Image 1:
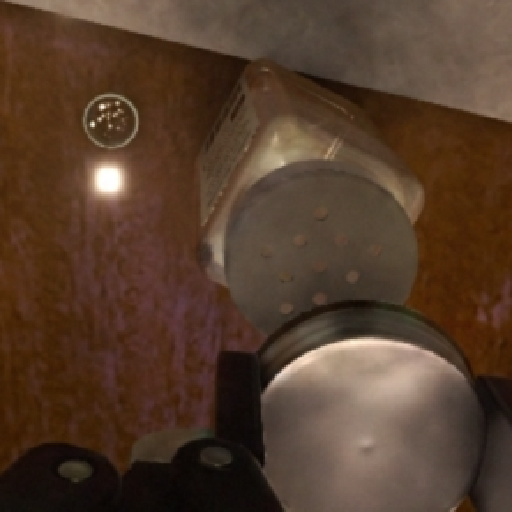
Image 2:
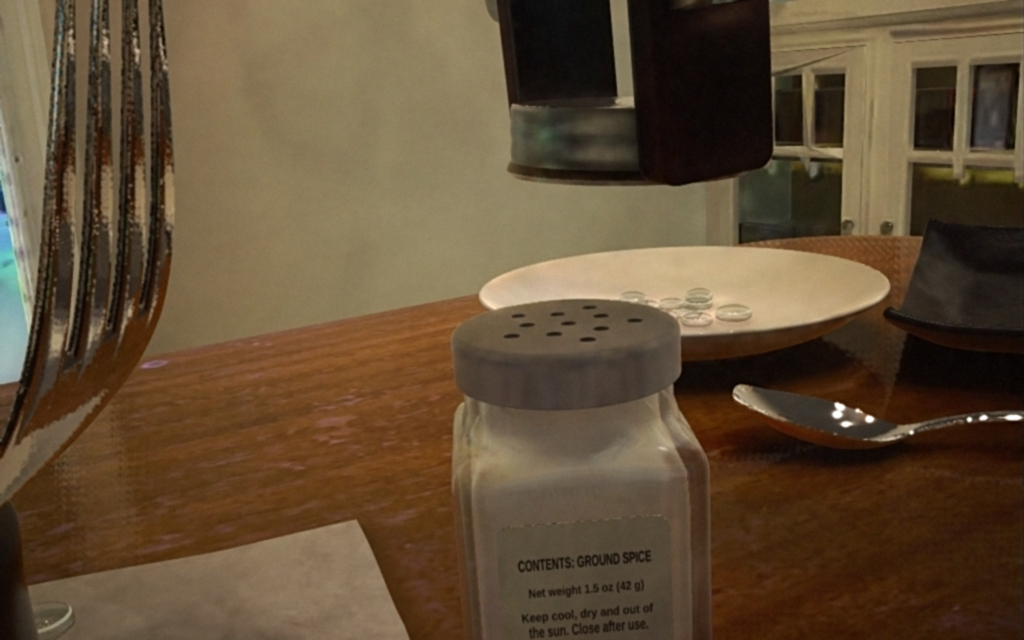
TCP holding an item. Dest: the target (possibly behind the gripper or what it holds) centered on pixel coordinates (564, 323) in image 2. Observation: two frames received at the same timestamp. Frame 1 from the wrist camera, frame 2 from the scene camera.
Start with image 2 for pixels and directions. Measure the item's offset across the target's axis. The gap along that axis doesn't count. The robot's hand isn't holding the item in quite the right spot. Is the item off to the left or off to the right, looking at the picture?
It's off to the right.

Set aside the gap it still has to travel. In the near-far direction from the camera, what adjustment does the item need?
Move it nearer the camera.

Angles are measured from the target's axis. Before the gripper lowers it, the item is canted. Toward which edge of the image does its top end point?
Right

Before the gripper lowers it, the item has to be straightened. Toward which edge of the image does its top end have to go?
Left
